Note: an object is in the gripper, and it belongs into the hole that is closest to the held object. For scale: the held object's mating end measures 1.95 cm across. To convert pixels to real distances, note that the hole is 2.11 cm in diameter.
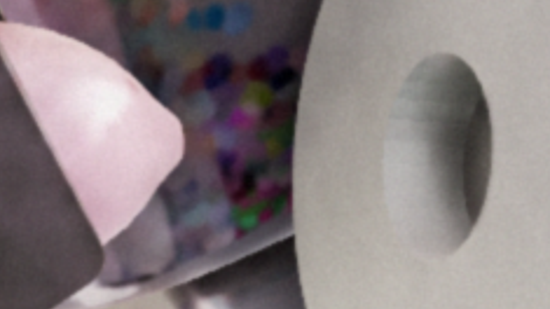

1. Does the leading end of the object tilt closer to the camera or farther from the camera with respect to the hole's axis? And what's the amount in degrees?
closer, 3°
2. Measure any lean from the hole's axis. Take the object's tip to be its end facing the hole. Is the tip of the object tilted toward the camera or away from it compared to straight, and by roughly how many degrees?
Toward the camera, 3°
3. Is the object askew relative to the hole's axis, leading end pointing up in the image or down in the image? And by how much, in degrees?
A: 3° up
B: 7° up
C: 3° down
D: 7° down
B
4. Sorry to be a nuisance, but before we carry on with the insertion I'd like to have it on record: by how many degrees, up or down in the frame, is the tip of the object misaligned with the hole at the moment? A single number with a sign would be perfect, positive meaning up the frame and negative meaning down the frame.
+7°
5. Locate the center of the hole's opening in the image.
(435, 157)
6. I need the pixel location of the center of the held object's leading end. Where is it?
(180, 139)
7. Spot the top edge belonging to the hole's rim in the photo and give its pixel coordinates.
(442, 51)
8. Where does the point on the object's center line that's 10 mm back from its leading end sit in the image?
(78, 145)
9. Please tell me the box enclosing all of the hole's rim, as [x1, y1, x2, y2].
[383, 52, 491, 261]
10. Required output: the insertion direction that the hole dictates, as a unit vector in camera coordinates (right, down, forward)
[0.86, 0.02, 0.51]
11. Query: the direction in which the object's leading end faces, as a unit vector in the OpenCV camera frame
[0.89, -0.10, 0.45]
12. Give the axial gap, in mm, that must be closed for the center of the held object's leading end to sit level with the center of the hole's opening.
27.8 mm
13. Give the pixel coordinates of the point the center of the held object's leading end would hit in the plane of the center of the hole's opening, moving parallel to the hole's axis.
(433, 157)
